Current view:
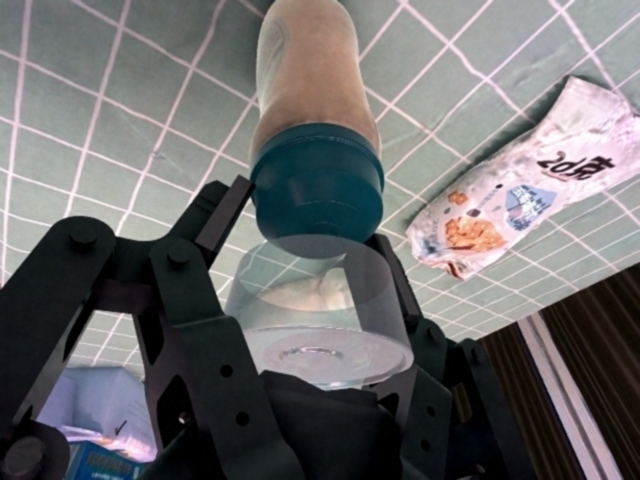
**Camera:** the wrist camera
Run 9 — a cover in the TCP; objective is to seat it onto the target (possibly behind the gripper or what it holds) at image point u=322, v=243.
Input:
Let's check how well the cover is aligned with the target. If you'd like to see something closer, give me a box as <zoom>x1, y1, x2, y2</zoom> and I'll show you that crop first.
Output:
<zoom>160, 180, 390, 410</zoom>
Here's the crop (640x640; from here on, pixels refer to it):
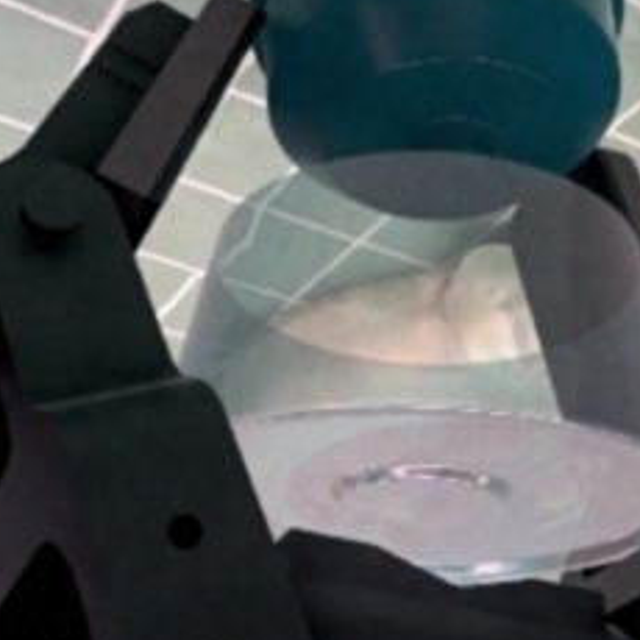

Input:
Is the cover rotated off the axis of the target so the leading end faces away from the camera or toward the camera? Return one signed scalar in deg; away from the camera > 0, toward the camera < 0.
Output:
-3

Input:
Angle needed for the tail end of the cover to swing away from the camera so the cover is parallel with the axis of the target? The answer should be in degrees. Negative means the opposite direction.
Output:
-3
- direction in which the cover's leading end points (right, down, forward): [0.02, -0.82, 0.58]
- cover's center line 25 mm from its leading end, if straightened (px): [443, 493]
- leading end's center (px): [429, 275]
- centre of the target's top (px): [451, 176]
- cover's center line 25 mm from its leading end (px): [421, 499]

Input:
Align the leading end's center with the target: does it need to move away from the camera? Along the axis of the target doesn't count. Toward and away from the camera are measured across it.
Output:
no

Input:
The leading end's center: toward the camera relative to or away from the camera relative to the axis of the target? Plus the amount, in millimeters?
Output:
away, 5.4 mm
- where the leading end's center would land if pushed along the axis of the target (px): [424, 206]
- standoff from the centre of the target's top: 9.7 mm

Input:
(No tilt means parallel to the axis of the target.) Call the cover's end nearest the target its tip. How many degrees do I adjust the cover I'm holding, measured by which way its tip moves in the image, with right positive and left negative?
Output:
-5°

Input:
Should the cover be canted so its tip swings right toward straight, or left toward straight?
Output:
Left
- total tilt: 6°
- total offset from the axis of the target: 6.4 mm
